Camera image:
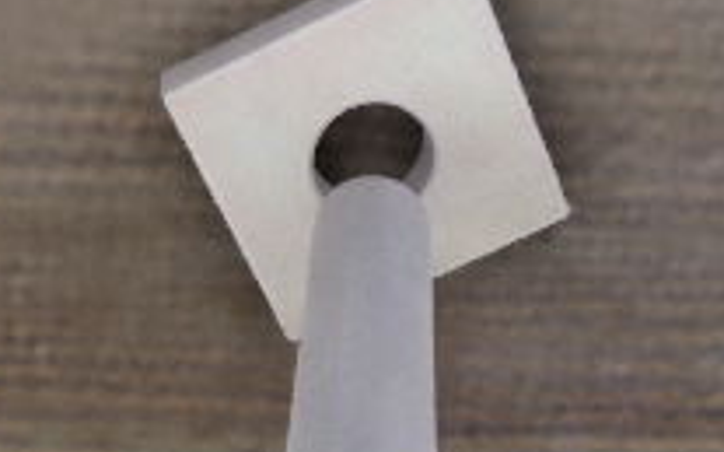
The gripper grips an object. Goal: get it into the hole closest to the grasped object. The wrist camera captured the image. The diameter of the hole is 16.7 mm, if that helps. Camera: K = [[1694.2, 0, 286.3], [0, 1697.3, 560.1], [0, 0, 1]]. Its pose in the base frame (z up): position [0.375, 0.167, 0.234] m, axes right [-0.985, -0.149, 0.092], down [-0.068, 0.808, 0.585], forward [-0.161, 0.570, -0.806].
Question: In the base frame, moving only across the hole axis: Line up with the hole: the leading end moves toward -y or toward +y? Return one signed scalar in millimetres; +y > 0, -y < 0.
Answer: 3
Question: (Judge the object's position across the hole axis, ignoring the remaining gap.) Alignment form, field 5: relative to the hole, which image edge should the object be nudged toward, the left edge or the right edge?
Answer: Right edge
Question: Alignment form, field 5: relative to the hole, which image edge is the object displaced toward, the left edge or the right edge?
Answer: Left edge
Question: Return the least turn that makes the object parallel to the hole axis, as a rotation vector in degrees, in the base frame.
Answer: [1, -9, 0]
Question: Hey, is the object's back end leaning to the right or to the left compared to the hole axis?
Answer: Left
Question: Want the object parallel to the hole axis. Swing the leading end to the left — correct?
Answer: Yes
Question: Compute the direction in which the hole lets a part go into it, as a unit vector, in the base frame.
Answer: [0.00, 0.00, -1.00]
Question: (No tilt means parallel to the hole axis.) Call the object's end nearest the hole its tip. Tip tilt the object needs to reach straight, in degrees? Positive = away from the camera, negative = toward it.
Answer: -4°
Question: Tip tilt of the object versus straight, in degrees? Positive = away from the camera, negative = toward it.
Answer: +4°
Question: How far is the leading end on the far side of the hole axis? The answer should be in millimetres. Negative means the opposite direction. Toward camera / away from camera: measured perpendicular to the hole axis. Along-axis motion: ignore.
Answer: -4
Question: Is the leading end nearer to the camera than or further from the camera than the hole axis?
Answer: Nearer
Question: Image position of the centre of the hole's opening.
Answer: (373, 163)
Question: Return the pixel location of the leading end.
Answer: (371, 230)
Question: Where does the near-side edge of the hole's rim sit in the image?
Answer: (355, 107)
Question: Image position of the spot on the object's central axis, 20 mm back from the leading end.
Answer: (366, 302)
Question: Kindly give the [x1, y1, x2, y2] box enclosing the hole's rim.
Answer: [313, 103, 433, 219]
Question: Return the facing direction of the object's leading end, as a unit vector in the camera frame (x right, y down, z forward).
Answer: [0.07, -0.57, 0.82]
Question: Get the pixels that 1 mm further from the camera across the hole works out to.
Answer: 6.6
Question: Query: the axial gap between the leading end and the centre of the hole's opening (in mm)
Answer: 29 mm
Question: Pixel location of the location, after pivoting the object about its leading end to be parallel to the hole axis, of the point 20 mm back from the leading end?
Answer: (394, 304)
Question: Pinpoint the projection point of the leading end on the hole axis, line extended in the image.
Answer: (403, 253)
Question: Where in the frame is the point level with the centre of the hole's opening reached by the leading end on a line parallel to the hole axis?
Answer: (344, 141)
